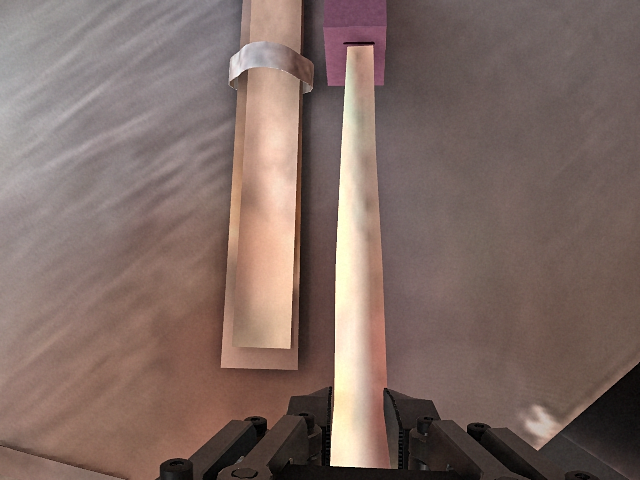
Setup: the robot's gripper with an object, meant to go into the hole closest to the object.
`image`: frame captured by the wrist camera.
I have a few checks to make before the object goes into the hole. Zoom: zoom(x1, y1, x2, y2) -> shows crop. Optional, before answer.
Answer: zoom(280, 10, 400, 130)
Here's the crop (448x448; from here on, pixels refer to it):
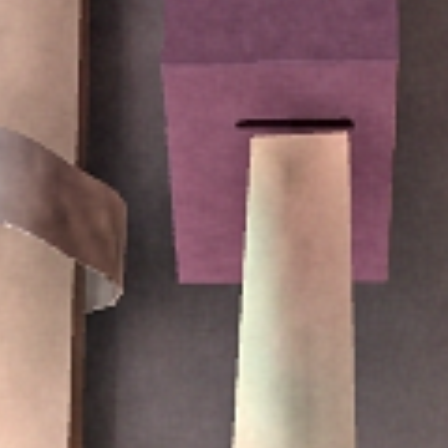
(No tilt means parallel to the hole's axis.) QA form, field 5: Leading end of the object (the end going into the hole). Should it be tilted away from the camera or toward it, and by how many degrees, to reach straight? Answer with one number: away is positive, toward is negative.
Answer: 5°
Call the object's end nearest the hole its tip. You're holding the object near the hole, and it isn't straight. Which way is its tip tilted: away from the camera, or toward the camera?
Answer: toward
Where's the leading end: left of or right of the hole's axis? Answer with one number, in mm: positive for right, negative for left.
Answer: 1
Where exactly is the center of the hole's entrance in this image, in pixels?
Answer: (294, 123)
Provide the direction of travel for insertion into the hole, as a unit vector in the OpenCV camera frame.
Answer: [0.04, -0.90, 0.44]
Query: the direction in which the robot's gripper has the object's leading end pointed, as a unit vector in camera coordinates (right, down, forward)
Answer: [0.03, -0.93, 0.35]
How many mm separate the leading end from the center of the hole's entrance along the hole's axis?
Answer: 3 mm
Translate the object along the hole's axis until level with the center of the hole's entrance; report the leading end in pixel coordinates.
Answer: (300, 114)
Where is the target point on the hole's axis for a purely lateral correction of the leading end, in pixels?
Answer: (294, 143)
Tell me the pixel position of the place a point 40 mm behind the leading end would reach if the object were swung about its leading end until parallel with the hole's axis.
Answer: (296, 396)
